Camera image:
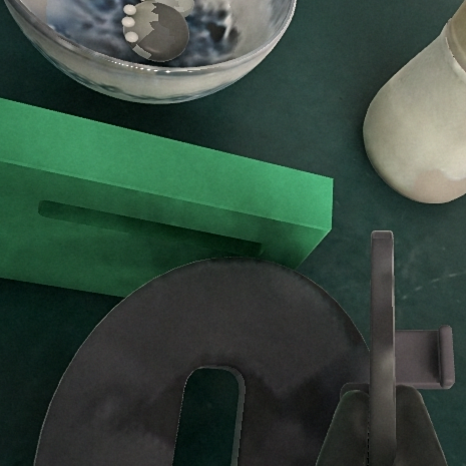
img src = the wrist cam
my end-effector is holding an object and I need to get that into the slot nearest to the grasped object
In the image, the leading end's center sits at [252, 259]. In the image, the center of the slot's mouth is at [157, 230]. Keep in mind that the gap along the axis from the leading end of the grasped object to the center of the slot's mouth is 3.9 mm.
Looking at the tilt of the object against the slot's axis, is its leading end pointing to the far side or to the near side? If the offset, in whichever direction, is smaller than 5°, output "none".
Near side
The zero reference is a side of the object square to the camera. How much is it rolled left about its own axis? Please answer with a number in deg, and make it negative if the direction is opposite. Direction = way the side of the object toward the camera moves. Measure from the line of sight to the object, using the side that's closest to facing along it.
-15
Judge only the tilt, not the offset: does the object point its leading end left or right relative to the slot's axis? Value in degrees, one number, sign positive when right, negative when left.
-1
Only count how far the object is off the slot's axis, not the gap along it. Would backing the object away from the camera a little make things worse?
Yes
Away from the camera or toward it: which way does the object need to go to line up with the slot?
toward
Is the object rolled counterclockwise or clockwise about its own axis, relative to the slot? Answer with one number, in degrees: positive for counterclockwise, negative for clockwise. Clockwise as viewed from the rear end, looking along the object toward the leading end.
-1
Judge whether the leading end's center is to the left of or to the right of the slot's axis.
Right
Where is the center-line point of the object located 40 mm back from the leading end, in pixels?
[233, 419]
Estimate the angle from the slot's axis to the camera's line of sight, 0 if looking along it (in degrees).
64°
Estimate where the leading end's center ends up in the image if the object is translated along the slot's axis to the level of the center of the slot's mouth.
[253, 247]
